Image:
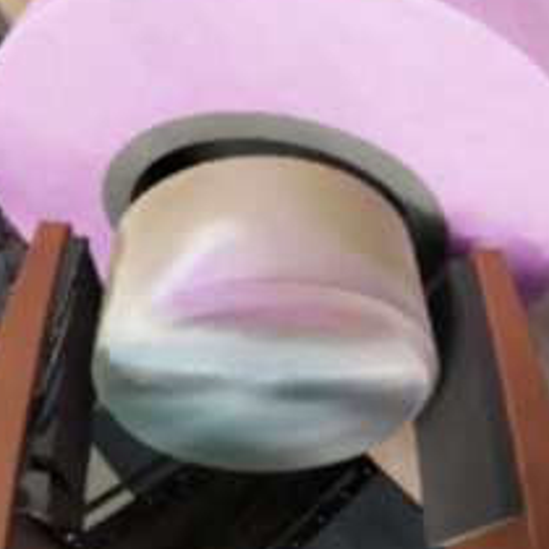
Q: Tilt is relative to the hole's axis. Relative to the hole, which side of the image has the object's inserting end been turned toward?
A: Left

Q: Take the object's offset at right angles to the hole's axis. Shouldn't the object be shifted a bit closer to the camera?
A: No

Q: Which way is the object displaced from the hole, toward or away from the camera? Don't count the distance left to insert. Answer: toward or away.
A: toward

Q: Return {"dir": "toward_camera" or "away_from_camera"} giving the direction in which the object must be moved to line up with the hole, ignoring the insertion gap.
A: {"dir": "away_from_camera"}

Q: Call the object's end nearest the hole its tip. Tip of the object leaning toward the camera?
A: No

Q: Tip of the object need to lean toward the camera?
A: Yes
